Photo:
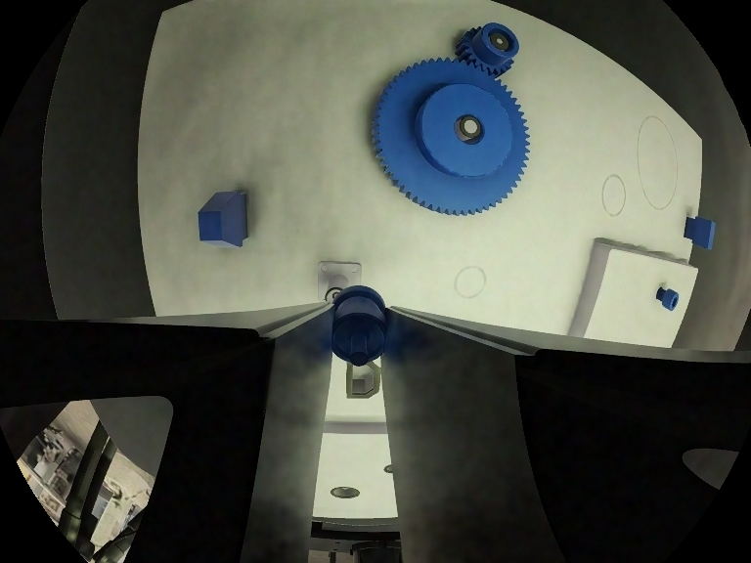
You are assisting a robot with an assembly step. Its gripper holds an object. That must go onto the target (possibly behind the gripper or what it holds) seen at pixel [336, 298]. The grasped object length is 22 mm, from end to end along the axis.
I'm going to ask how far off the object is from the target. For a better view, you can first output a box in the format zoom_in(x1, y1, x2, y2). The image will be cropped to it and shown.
zoom_in(270, 230, 460, 420)
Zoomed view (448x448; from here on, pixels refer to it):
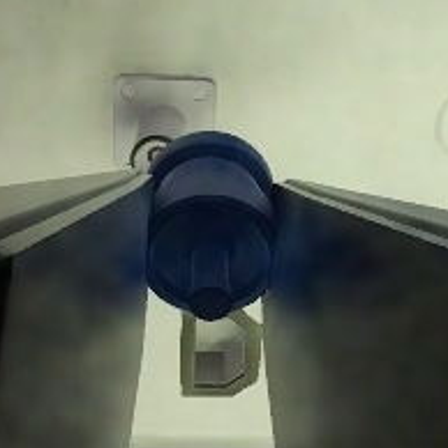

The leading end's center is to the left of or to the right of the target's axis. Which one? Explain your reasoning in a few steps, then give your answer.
Leading end at [208, 188], target at [156, 162]
Gap along the axis ≈ 24.2 mm
Pushed straight on, it lands at [208, 117]
Its miss has a component of 47.1 px right
Scale that way ≈ 6.64 px/mm
Offset = 47.1 / 6.64 = 7.1 mm
=> Right

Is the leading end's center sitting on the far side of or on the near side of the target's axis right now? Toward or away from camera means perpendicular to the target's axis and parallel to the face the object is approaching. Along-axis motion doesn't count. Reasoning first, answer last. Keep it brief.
Leading end at [208, 188], target at [156, 162]
Gap along the axis ≈ 24.2 mm
Pushed straight on, it lands at [208, 117]
Its miss has a component of 49.8 px to the near side
Scale that way ≈ 6.14 px/mm
Offset = 49.8 / 6.14 = 8.1 mm
=> Near side

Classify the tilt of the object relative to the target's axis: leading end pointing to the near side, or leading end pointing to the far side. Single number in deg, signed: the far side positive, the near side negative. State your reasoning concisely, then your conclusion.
Leading end at [208, 188]
20 mm back along its center line: [211, 289]
If it were straight, that would be at [209, 288]
The difference has a component of 0.3 px to the far side
At about 9.3 px/mm, that's 0.3 / 9.3 = 0.0 mm
Its back end leans asin(0.0 / 20) = 0° that way
=> 0
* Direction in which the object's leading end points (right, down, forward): [-0.06, -0.35, 0.94]
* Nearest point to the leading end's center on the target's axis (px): [143, 243]
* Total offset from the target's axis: 10.8 mm
